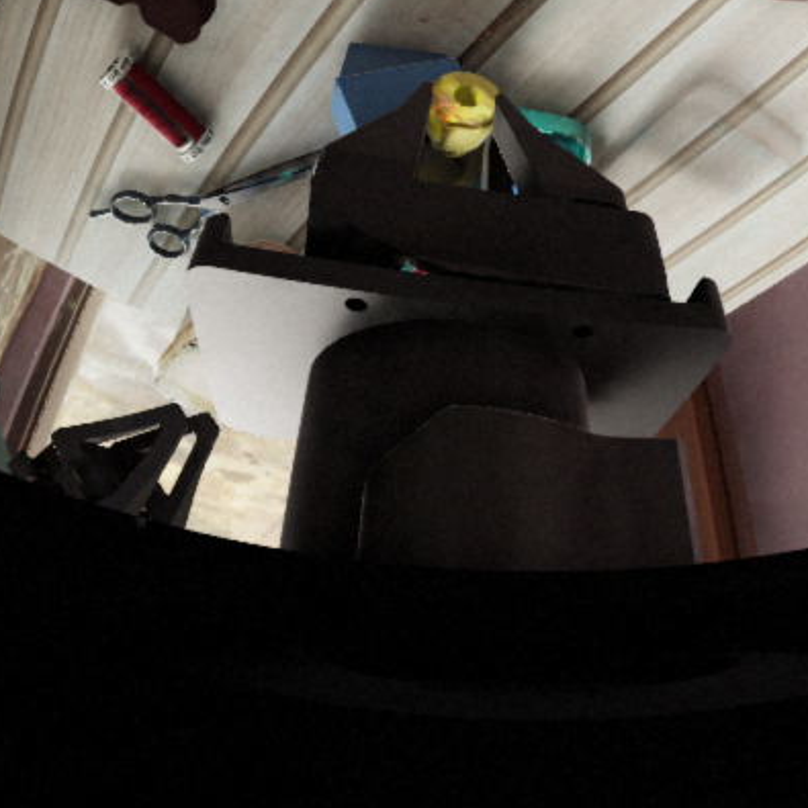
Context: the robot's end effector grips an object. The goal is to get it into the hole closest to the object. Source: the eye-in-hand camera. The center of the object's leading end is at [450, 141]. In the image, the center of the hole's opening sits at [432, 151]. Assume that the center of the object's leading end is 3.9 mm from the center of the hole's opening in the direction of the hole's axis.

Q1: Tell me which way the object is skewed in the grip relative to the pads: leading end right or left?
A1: left
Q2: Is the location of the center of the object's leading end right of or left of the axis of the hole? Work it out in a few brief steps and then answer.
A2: Leading end at [450, 141], hole at [432, 151]
Gap along the axis ≈ 3.9 mm
Pushed straight in, it lands at [447, 148]
Its miss has a component of 13.0 px right
Scale that way ≈ 3.06 px/mm
Offset = 13.0 / 3.06 = 4.2 mm
Final answer: right
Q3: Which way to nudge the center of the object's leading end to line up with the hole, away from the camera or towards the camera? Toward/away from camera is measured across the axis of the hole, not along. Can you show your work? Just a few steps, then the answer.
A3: Leading end at [450, 141], hole at [432, 151]
Gap along the axis ≈ 3.9 mm
Pushed straight in, it lands at [447, 148]
Its miss has a component of 9.0 px away from the camera
Scale that way ≈ 2.43 px/mm
Offset = 9.0 / 2.43 = 3.7 mm
Final answer: towards
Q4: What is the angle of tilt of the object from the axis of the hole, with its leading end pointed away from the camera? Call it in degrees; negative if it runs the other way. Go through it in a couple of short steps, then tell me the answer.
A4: If it were straight, the object would be seen about 39° from end-on
It's seen about 39° from end-on
Its tail end leans 39 - 39 = 0°
Final answer: 0
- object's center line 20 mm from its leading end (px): [465, 102]
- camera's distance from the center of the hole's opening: 21.7 cm
